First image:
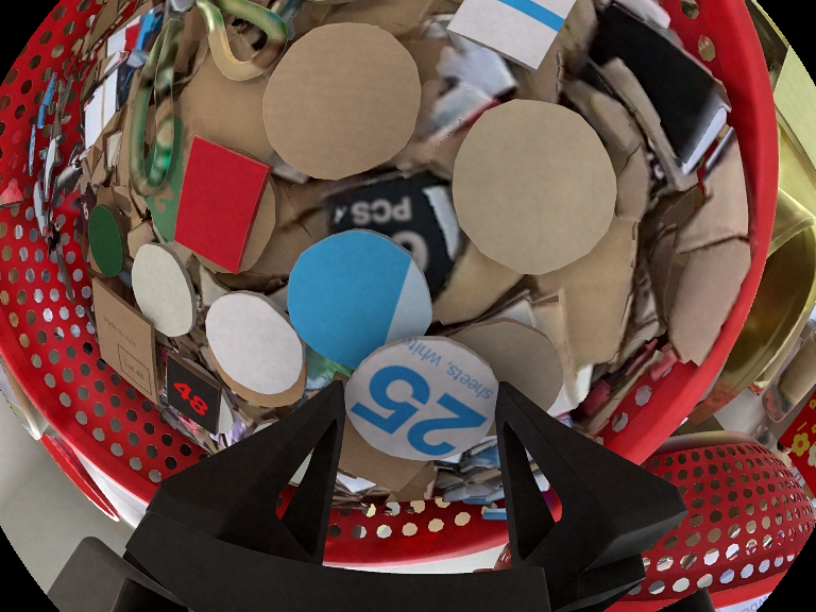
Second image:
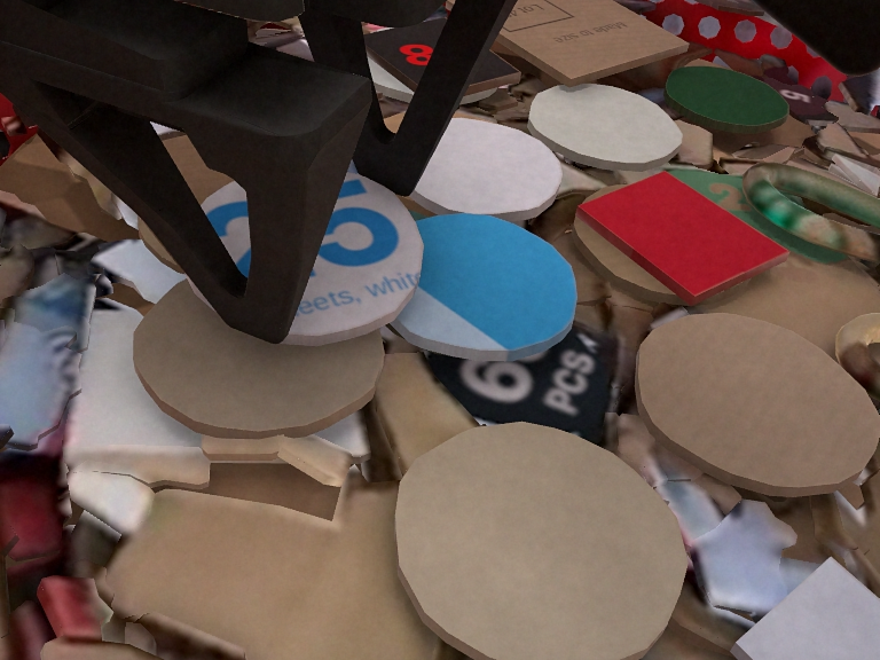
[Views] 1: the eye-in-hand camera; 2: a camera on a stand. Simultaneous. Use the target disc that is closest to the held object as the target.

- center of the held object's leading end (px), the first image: [421, 402]
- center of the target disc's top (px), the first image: [493, 388]
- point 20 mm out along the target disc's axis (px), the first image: [499, 424]
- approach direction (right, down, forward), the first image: [0.12, -0.40, 0.91]
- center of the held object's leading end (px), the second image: [308, 252]
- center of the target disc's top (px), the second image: [263, 337]
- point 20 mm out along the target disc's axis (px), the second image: [260, 268]
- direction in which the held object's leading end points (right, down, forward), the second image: [-0.15, 0.64, 0.75]
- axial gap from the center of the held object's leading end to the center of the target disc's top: 4.1 mm
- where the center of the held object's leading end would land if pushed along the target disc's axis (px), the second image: [308, 265]
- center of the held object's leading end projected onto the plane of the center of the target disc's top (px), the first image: [422, 396]
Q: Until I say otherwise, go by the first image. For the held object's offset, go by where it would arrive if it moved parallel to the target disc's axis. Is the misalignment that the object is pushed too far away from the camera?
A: Yes
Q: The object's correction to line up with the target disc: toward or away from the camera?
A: Toward
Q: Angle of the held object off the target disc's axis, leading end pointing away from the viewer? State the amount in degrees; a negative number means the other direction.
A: 5
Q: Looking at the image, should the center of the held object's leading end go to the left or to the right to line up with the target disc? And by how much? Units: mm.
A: right, 27.7 mm
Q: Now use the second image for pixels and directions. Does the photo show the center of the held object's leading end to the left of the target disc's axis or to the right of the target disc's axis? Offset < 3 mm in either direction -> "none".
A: right
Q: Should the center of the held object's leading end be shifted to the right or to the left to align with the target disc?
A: left
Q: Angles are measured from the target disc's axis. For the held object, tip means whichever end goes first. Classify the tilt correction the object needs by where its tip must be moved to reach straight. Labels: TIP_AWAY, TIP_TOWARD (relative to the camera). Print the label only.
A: TIP_TOWARD
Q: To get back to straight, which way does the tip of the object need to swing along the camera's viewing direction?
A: Toward the camera
